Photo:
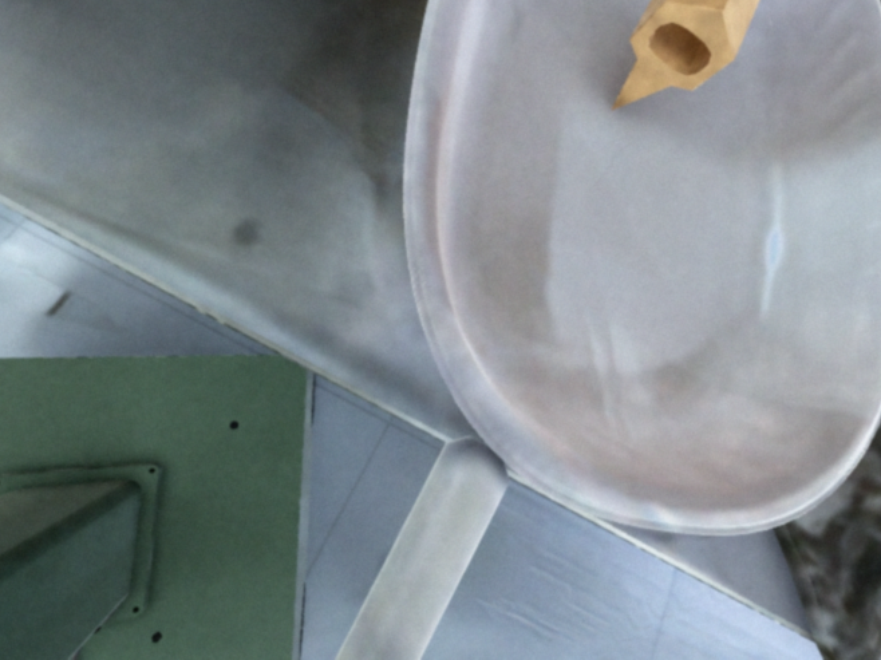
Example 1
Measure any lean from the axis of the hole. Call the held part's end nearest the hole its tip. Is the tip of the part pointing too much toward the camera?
Yes
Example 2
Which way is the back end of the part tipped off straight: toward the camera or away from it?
The back end is tipped away from the camera.
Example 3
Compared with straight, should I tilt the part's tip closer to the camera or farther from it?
Farther from the camera.
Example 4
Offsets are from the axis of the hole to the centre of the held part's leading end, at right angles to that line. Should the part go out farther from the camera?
No
